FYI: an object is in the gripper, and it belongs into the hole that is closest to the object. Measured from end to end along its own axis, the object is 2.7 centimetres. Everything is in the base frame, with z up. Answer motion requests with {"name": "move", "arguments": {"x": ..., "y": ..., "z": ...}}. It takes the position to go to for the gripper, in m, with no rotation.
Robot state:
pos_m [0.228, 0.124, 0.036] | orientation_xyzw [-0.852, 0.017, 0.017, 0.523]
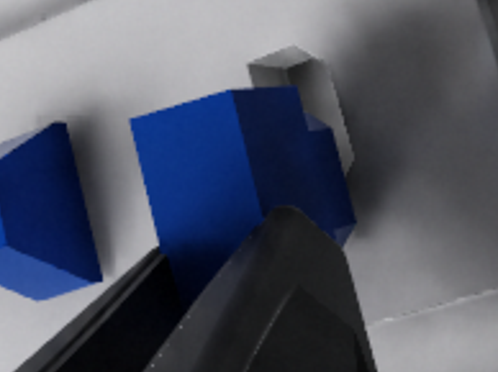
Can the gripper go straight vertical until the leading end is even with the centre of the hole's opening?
{"name": "move", "arguments": {"x": 0.228, "y": 0.124, "z": 0.034}}
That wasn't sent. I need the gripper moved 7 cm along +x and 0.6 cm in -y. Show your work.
Now at [0.228, 0.124, 0.036]
Move by [0.070, -0.006, 0.000]
x: 0.228 + 0.070 = 0.298
y: 0.124 - 0.006 = 0.118
z: 0.036 + 0.000 = 0.036
So: {"name": "move", "arguments": {"x": 0.298, "y": 0.118, "z": 0.036}}
